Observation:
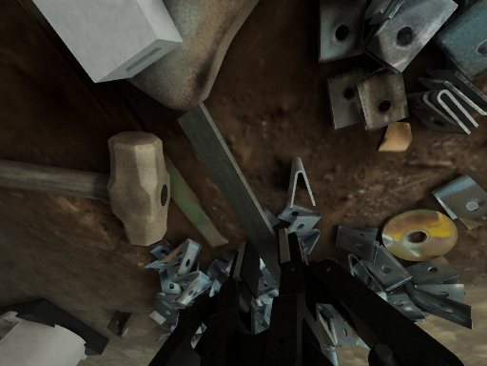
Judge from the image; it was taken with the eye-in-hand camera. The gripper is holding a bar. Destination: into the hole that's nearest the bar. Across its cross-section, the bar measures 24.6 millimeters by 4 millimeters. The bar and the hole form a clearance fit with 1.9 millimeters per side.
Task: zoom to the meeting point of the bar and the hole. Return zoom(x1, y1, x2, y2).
zoom(10, 0, 300, 290)
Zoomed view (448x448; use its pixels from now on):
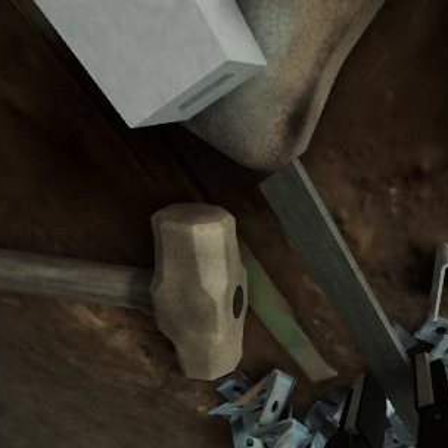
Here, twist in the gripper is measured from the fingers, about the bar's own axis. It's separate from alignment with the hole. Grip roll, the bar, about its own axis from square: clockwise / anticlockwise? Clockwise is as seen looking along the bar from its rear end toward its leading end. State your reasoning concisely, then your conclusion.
Across its leading end, its midline runs from (260, 184) to (295, 158)
Square in the fingers, that would run from (253, 186) to (301, 156)
So it's rolled about 23° anticlockwise
Final answer: Anticlockwise
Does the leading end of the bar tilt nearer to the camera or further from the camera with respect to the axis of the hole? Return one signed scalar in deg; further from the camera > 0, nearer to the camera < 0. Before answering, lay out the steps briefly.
If it were straight, the bar would be seen about 92° from end-on
It's seen about 82° from end-on
Its rear end leans 92 - 82 = 10° nearer to the camera, so its leading end points further from the camera
Final answer: +10
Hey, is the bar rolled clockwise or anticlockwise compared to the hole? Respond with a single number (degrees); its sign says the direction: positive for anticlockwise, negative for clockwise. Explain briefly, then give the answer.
Across its leading end, its midline runs from (260, 184) to (295, 158)
Matched to the hole, that would run from (254, 186) to (300, 156)
So it's rolled about 20° anticlockwise
Final answer: +20
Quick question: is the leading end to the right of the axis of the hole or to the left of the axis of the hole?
Right
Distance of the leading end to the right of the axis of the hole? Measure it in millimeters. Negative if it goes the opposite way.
+9.5
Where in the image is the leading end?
(276, 171)
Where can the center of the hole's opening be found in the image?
(201, 94)
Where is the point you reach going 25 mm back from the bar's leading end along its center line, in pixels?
(308, 225)
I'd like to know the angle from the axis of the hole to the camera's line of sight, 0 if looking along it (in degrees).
78°
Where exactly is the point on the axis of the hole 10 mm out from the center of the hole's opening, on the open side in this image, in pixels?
(218, 122)
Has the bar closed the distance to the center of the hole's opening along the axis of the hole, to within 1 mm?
No
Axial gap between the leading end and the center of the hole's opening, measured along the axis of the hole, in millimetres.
34.9 mm
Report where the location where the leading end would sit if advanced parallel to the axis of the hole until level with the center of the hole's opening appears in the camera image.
(223, 81)
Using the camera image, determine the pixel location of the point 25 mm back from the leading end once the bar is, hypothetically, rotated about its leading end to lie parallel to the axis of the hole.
(307, 224)
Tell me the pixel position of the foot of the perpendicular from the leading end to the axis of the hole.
(256, 182)
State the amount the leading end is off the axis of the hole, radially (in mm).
9.7 mm
